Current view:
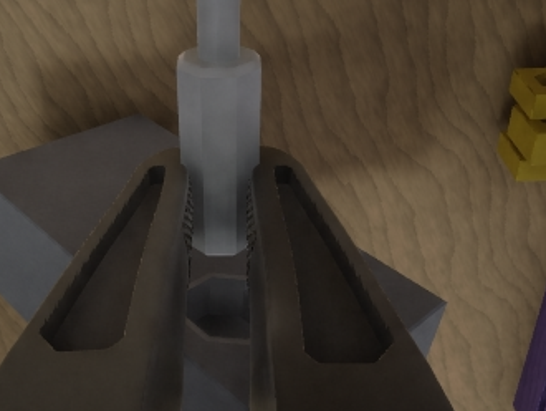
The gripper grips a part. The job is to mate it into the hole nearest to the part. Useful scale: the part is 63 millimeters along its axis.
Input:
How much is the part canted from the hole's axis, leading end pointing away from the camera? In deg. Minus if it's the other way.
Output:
-2
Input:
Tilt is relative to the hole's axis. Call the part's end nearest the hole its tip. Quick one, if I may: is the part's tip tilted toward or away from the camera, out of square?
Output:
Toward
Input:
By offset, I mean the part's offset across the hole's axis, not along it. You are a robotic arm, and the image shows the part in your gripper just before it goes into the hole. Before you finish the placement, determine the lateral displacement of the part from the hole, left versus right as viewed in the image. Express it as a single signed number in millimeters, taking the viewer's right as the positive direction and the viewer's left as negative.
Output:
-2.9 mm
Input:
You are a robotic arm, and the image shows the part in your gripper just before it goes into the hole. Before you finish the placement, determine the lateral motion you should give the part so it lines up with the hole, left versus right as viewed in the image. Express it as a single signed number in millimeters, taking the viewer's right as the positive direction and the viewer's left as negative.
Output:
+2.9 mm
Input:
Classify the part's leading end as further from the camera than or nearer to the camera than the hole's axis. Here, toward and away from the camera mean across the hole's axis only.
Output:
Nearer
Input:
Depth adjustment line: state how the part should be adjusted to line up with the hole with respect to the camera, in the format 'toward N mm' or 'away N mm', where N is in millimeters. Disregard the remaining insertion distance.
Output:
away 5.5 mm
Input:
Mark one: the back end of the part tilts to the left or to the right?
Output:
left
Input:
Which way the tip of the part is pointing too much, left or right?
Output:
It points too much to the right.
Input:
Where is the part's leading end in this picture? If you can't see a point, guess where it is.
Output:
(221, 237)
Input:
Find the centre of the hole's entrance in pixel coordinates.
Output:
(228, 306)
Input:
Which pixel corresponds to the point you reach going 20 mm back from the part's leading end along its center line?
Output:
(219, 129)
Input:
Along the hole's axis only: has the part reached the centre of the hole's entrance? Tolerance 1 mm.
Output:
No
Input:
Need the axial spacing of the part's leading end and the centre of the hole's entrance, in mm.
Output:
20.0
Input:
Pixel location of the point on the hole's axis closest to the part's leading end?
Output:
(240, 221)
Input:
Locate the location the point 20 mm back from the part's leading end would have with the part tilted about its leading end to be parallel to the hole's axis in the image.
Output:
(234, 132)
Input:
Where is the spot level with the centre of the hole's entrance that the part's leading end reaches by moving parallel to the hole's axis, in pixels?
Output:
(210, 324)
